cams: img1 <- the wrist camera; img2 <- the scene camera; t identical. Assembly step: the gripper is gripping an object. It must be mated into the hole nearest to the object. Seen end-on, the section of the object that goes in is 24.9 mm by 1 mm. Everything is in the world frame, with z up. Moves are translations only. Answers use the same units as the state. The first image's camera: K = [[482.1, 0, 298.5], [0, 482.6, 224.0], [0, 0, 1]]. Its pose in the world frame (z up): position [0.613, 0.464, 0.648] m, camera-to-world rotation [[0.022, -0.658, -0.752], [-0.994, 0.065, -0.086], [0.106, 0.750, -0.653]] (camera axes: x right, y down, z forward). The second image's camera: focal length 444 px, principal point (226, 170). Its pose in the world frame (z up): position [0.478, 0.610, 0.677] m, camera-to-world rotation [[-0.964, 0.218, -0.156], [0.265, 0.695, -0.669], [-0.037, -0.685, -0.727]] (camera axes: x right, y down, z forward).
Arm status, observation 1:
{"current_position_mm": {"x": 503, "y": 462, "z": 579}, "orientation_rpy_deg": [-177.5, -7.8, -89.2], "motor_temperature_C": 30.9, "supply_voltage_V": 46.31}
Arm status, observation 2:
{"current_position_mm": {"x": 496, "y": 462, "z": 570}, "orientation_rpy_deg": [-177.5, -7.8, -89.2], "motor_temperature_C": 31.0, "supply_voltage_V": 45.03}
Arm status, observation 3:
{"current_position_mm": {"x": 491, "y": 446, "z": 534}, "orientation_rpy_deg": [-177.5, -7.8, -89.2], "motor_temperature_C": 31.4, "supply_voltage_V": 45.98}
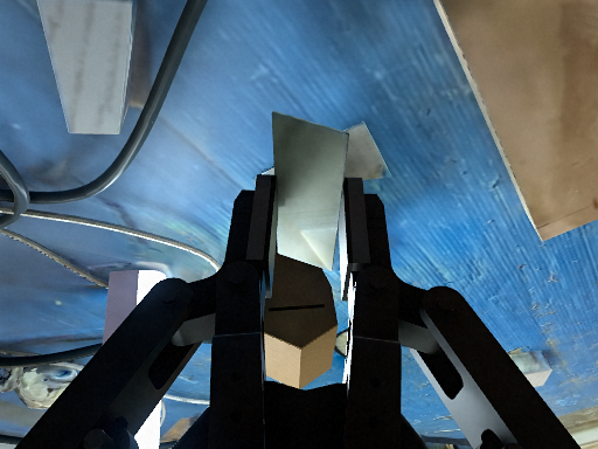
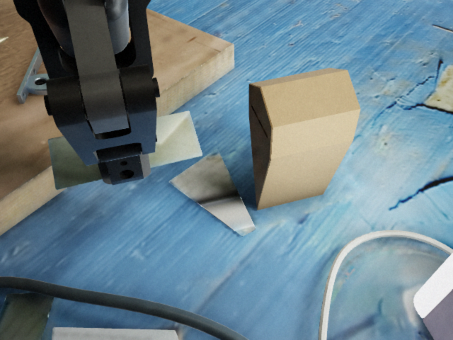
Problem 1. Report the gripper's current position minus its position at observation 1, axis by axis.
{"x": -12, "y": -16, "z": -45}
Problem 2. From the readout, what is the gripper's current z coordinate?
534
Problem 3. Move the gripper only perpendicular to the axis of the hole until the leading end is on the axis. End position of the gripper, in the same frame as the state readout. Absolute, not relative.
{"x": 491, "y": 449, "z": 536}
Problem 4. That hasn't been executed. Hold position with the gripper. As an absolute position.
{"x": 491, "y": 446, "z": 534}
